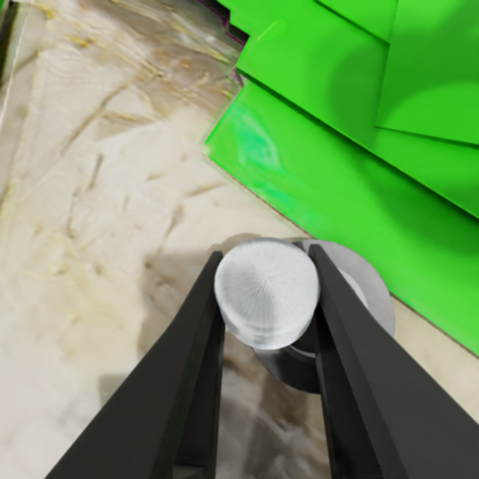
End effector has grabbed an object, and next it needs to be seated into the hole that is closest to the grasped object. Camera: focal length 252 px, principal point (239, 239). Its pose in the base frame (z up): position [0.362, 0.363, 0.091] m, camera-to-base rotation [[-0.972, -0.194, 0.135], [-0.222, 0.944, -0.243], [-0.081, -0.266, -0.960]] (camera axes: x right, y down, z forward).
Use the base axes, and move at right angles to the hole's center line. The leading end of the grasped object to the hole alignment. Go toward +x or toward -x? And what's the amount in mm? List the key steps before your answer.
Move to the right ≈ 19.0 mm, along [-0.97, -0.22, 0.00]
Move toward the bottom of the picture ≈ 3.4 mm, along [-0.22, 0.97, 0.00]
x: 19.0 × -0.97 + 3.4 × -0.22 = -19.2 mm
Answer: 19.2 mm -x
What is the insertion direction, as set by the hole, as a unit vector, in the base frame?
[0.00, 0.00, -1.00]
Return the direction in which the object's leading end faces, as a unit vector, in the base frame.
[-0.08, 0.32, -0.94]
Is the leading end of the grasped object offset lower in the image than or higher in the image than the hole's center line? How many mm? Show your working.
Leading end at (266, 300), hole at (316, 310)
Gap along the axis ≈ 10.3 mm
Pushed straight in, it lands at (265, 301)
Its miss has a component of 9.3 px toward the top of the picture
Scale that way ≈ 2.73 px/mm
Offset = 9.3 / 2.73 = 3.4 mm
Answer: 3.4 mm higher
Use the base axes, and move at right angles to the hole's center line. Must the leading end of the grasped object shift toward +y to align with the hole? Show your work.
Move to the right ≈ 19.0 mm, along [-0.97, -0.22, 0.00]
Move toward the bottom of the picture ≈ 3.4 mm, along [-0.22, 0.97, 0.00]
y: 19.0 × -0.22 + 3.4 × 0.97 = -0.9 mm
Answer: no
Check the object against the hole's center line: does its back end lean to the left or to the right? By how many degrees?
1° left
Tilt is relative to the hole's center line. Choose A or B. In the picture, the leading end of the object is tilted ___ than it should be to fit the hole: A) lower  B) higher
A
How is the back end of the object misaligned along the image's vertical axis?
Tilted up
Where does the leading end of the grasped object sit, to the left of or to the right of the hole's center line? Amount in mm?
19.0 mm left
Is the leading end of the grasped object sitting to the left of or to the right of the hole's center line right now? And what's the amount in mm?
19.0 mm left
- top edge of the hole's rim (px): (313, 267)
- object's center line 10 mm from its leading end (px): (266, 288)
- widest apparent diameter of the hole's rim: 94 px
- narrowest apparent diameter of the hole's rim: 86 px
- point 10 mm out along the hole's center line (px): (323, 310)
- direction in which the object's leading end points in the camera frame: [0.09, 0.57, 0.82]
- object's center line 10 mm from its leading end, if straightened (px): (266, 299)
